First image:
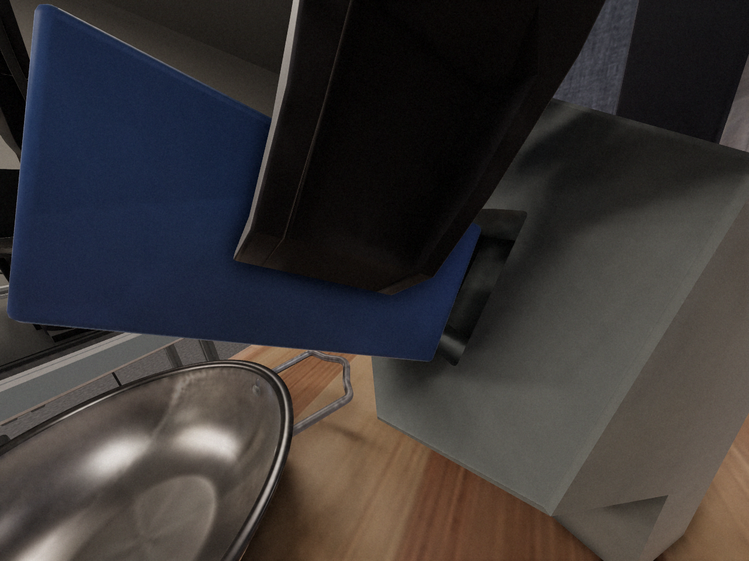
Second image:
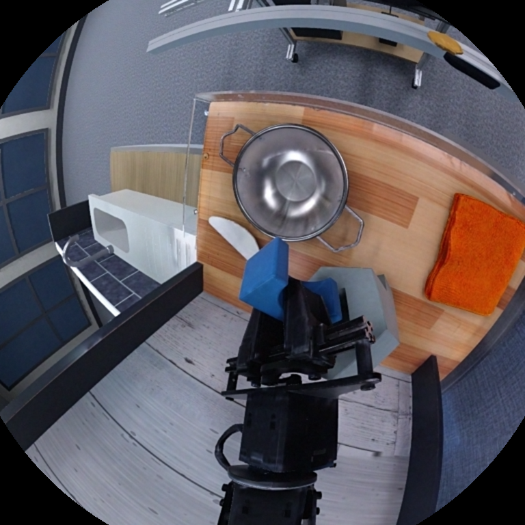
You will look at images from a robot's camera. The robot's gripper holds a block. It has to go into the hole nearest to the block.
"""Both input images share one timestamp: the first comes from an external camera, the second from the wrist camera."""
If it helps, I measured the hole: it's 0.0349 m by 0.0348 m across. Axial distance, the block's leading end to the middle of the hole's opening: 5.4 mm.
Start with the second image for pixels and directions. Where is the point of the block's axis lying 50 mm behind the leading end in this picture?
[270, 274]
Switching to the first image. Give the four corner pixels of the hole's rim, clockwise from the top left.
[432, 207], [532, 209], [455, 368], [390, 306]
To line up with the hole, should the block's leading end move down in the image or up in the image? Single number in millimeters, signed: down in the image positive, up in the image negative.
-3.9
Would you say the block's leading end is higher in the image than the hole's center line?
no
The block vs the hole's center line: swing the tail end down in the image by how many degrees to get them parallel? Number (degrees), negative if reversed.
-2
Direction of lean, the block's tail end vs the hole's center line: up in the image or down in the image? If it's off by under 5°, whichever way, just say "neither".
neither
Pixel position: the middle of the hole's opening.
[441, 271]
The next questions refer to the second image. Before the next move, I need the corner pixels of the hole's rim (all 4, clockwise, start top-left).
[305, 303], [344, 287], [351, 331], [306, 344]
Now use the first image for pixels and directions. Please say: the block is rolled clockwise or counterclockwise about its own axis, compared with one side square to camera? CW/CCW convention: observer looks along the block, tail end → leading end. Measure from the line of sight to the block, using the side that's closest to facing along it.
clockwise
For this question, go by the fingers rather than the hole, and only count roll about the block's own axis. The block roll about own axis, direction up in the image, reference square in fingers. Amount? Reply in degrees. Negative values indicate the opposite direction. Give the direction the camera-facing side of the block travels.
1
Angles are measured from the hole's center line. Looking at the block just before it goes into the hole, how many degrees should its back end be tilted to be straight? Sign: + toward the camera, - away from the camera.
-4°
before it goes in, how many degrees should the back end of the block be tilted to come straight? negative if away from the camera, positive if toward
-4°
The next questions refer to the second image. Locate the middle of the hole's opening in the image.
[326, 316]
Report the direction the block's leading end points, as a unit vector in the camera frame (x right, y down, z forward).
[0.75, 0.51, 0.43]
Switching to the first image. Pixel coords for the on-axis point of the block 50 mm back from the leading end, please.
[181, 208]
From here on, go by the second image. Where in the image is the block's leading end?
[322, 308]
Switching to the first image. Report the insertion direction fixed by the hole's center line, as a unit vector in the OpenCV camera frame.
[0.87, 0.28, 0.40]
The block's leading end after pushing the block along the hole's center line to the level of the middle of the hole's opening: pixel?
[435, 285]
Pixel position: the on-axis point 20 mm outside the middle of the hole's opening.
[375, 245]
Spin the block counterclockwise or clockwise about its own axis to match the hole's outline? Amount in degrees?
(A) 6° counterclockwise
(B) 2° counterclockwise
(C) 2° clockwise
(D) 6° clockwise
C
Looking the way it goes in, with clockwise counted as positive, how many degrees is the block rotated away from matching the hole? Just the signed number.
-2
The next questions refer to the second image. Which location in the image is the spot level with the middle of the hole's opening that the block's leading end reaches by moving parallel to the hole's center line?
[326, 311]
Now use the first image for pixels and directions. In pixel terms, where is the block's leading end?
[418, 279]
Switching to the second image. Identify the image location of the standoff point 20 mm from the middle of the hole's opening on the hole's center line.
[311, 305]
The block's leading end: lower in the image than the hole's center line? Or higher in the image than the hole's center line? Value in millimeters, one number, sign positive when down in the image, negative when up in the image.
-2.8
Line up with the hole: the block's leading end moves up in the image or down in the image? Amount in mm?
down, 2.8 mm
